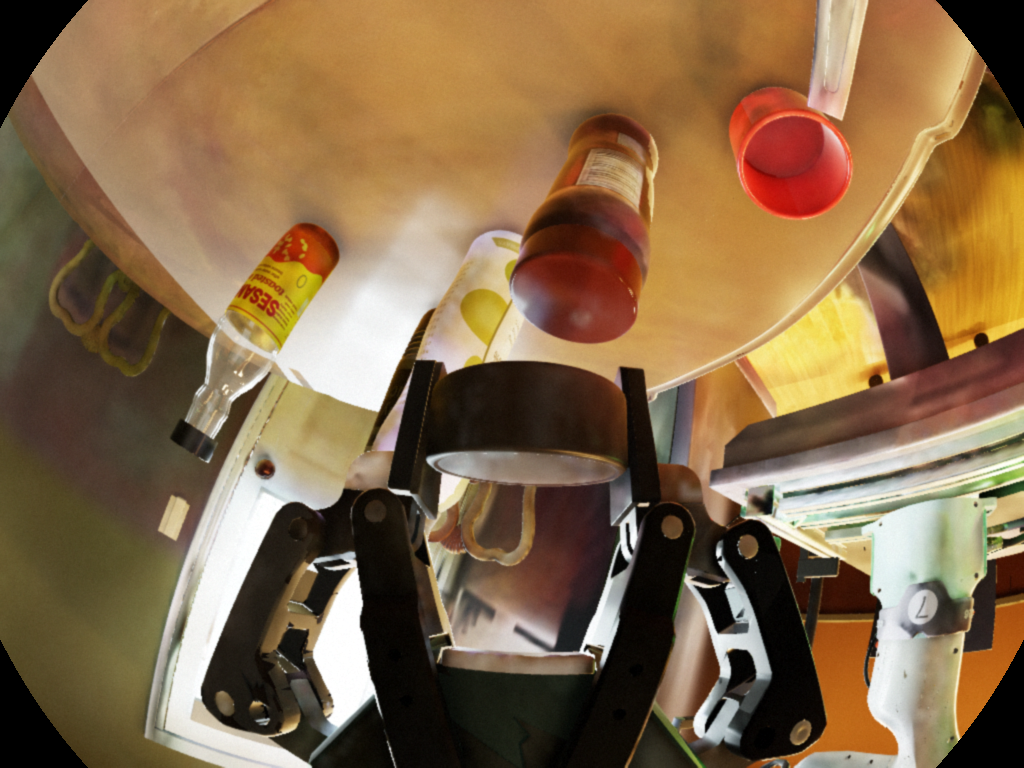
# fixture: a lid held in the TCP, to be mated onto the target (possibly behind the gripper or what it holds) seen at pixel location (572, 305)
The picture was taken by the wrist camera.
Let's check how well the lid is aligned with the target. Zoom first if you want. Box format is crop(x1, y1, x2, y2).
crop(380, 200, 720, 540)
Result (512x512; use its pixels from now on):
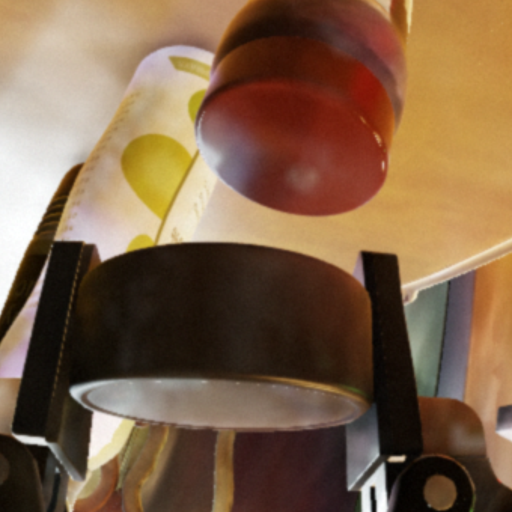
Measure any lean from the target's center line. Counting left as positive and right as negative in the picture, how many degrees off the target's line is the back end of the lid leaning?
-14°
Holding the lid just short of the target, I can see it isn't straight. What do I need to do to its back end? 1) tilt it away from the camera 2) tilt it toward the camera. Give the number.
2
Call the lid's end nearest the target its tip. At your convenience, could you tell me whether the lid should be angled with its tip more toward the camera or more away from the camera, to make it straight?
Away
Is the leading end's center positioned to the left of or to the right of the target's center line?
left
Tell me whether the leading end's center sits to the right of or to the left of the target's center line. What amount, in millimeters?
3.6 mm left
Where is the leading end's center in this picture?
[225, 302]
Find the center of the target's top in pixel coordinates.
[289, 158]
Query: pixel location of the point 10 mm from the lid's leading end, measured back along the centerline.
[222, 359]
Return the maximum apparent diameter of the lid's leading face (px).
290
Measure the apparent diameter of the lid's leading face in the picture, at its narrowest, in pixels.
103
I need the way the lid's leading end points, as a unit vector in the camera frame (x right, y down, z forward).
[0.05, -0.93, 0.38]
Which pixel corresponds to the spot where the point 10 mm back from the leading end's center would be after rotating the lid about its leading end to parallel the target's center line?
[208, 354]
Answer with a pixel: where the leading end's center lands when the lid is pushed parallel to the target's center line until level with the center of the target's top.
[272, 153]
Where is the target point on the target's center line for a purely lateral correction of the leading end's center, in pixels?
[245, 308]
